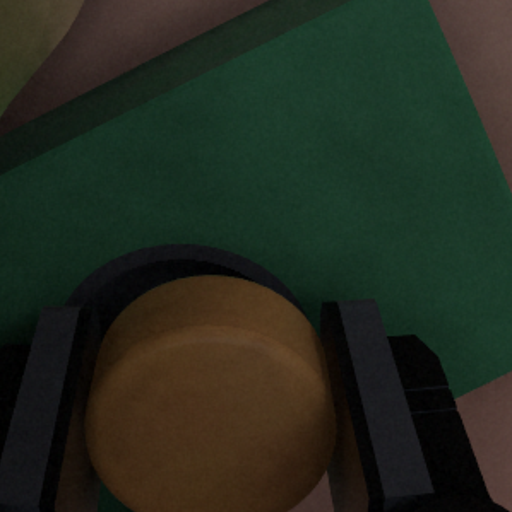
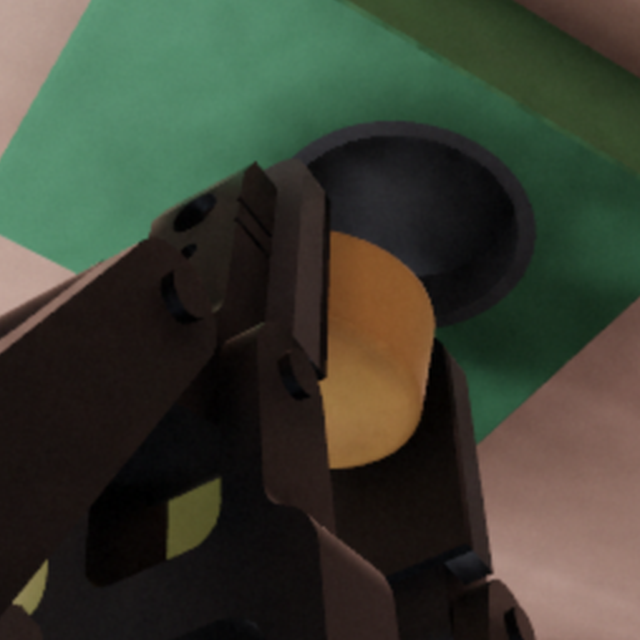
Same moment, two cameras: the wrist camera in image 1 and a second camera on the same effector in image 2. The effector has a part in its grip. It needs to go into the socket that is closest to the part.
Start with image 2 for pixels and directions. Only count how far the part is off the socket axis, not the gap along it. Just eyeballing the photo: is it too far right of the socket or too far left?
It's too far left.
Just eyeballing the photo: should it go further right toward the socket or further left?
It should go further right.
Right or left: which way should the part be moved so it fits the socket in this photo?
right
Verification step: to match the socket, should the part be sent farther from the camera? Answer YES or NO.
NO
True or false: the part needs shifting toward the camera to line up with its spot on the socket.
True
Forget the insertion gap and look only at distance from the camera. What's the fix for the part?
Move it toward the camera.
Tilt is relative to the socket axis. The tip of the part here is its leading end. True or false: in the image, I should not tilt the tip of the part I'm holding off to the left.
False
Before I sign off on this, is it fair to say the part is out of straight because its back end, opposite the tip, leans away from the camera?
Yes
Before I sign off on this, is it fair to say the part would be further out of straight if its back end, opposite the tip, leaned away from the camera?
Yes
